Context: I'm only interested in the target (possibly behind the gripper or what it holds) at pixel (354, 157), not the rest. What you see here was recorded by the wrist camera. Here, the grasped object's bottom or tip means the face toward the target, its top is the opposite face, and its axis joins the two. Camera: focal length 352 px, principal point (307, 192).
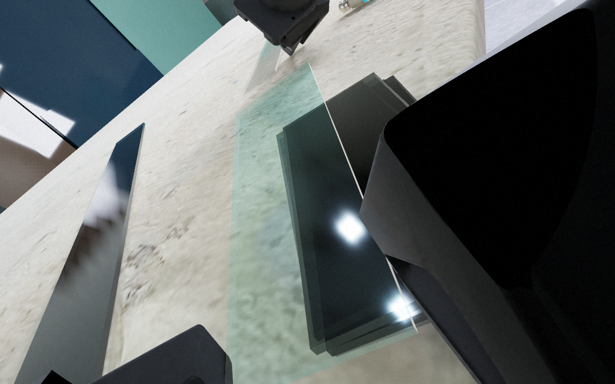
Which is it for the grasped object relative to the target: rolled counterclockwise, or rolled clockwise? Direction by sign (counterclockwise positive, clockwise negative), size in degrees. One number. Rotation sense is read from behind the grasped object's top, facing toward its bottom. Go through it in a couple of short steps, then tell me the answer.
Across its bottom, its midline runs from (238, 196) to (340, 141)
Matched to the target, that would run from (238, 198) to (340, 140)
So it's rolled about 2° clockwise
=> -2
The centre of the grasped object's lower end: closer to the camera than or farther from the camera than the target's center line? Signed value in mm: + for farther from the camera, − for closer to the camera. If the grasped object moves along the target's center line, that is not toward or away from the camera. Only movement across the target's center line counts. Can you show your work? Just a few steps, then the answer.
Bottom at (287, 170), target at (354, 157)
Gap along the axis ≈ 13.6 mm
Pushed straight on, it lands at (304, 193)
Its miss has a component of 3.0 px closer to the camera
Scale that way ≈ 1.18 px/mm
Offset = 3.0 / 1.18 = 2.5 mm
=> -2.5
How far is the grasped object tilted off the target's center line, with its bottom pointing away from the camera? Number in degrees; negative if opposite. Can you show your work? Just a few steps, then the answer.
If it were straight, the grasped object would be seen about 65° from end-on
It's seen about 57° from end-on
Its top leans 65 - 57 = 8° closer to the camera, so its bottom points farther from the camera
=> 8
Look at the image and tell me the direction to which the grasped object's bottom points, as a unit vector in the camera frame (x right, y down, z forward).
[0.48, 0.63, 0.61]
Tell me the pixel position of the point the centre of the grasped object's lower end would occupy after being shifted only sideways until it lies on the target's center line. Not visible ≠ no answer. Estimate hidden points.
(339, 132)
